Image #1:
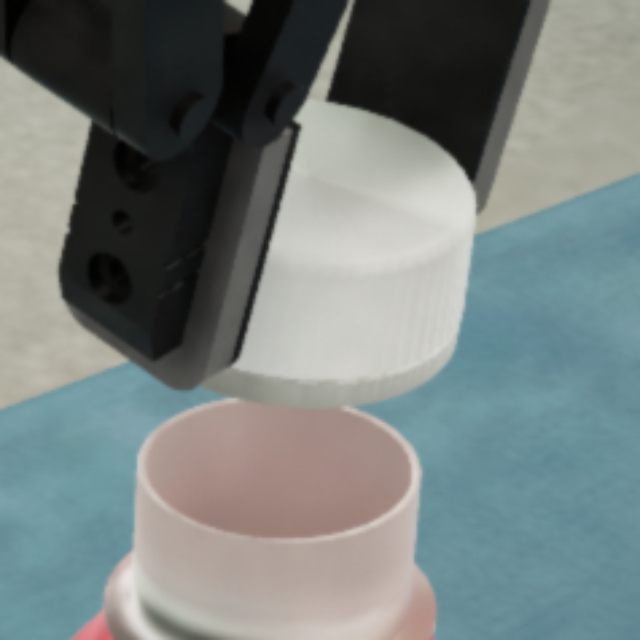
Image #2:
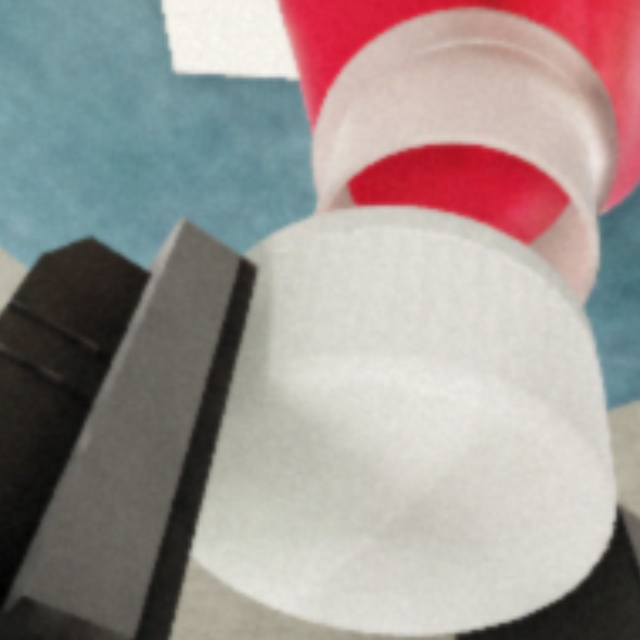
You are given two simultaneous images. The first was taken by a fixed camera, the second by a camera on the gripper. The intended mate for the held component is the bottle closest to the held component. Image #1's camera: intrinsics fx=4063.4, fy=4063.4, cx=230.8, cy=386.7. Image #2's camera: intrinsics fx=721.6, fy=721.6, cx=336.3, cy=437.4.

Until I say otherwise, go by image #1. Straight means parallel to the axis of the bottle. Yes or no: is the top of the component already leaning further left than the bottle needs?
no

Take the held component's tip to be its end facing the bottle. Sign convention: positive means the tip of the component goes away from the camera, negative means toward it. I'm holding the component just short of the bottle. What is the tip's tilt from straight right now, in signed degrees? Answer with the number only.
2

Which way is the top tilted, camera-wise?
Toward the camera.

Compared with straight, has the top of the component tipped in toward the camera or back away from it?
It has tipped 2 degrees in toward the camera.

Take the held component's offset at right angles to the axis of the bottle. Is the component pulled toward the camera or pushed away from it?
pushed

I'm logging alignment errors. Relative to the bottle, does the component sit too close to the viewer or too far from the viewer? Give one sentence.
It sits too far from the viewer.

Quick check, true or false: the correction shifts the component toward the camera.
True
